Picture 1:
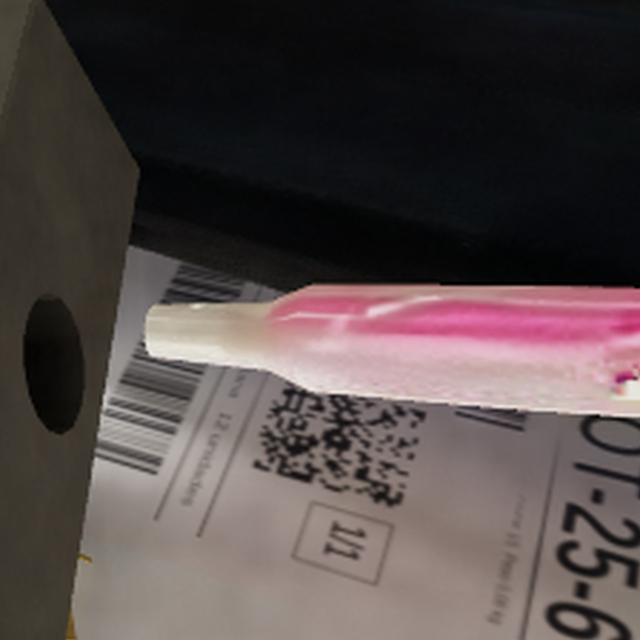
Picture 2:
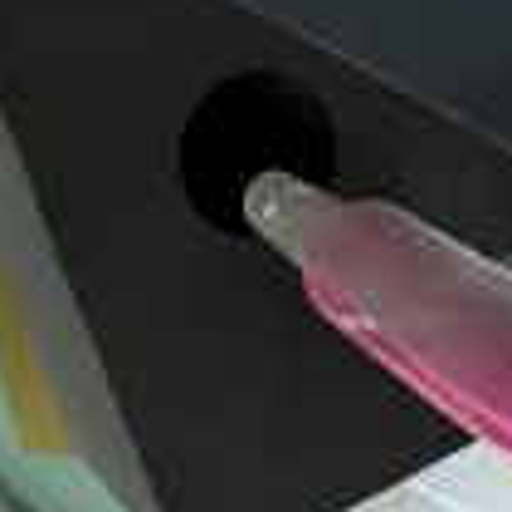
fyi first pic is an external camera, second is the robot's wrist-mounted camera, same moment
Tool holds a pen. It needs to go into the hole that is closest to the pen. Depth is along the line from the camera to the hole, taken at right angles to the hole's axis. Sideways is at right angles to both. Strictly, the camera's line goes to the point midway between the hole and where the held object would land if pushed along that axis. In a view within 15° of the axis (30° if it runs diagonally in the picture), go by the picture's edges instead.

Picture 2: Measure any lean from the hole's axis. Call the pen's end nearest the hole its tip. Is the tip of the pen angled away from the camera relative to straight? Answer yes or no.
no
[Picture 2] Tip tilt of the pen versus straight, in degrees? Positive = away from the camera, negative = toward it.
-6.7°
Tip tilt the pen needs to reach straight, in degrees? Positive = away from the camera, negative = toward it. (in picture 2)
+6.7°
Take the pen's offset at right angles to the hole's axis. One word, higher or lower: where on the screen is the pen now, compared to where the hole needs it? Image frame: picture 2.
lower
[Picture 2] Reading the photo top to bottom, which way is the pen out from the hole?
Toward the bottom
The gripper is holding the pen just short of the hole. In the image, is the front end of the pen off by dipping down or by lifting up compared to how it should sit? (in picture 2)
up
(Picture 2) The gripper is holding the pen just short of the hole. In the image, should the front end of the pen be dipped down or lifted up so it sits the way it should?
down
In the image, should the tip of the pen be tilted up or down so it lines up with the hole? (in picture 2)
down
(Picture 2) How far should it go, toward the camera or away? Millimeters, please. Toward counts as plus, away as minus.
-2.9 mm
